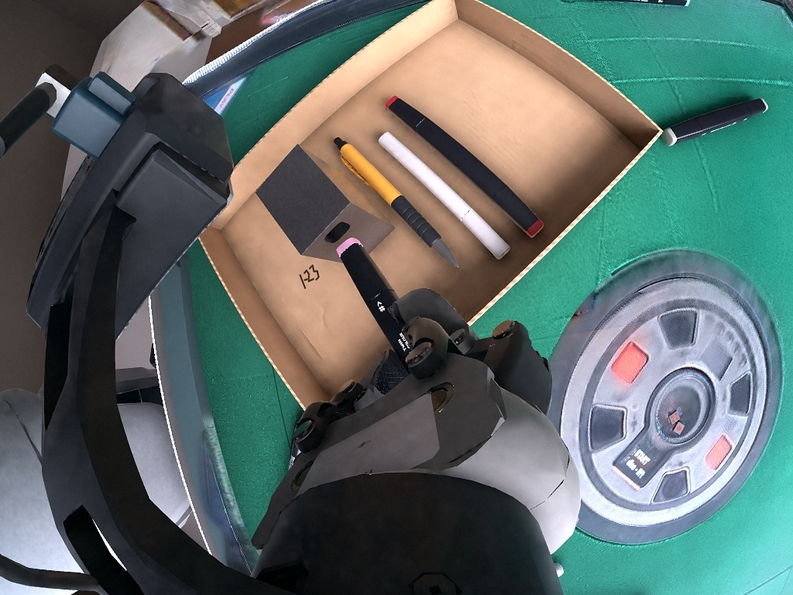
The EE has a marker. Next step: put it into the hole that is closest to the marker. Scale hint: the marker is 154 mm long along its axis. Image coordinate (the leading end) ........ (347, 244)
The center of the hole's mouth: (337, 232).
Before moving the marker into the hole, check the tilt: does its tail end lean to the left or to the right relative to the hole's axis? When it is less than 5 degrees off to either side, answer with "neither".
Left
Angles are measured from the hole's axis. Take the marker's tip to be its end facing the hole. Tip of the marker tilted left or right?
Right
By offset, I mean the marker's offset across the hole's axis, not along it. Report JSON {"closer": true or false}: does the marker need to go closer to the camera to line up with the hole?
{"closer": false}
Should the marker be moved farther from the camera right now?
Yes
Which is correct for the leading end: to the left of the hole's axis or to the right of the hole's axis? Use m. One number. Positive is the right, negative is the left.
0.000
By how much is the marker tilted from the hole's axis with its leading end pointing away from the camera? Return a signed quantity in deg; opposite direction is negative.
4
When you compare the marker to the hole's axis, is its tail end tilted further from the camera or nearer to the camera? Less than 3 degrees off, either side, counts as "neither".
Nearer
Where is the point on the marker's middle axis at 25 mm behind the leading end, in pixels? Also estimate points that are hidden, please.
(369, 280)
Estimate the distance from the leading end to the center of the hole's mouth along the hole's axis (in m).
0.011
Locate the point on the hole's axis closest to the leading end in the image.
(348, 246)
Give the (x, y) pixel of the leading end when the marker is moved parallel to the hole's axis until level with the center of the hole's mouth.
(335, 230)
